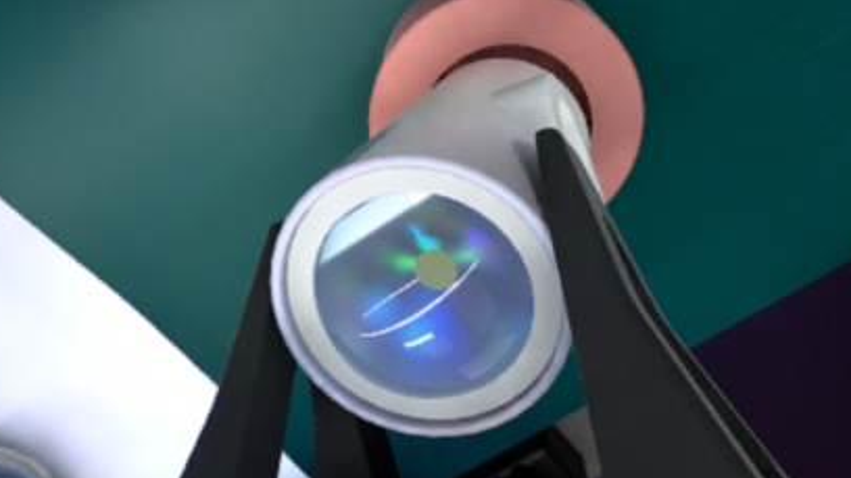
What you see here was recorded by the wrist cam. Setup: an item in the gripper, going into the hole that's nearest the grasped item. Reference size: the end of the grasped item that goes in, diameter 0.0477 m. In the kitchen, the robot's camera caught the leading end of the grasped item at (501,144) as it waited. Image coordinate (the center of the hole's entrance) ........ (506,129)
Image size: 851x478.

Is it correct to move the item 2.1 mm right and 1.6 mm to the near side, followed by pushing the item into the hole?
Not yet. Tilt the item's rear end 10° right and 9° to the far side, pivoting on its leading end. Then make that move, and slide it straight in.
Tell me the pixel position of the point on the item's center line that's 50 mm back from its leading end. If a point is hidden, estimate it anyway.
(470,204)
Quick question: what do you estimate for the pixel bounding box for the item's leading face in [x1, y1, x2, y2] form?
[418, 57, 588, 224]
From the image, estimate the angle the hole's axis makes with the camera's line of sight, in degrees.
21°
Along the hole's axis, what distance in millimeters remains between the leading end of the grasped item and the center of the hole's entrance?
5.9 mm
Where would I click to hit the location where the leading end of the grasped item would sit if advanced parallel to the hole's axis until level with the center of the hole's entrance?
(500,136)
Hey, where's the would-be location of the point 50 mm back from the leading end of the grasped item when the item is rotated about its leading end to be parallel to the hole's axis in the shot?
(518,230)
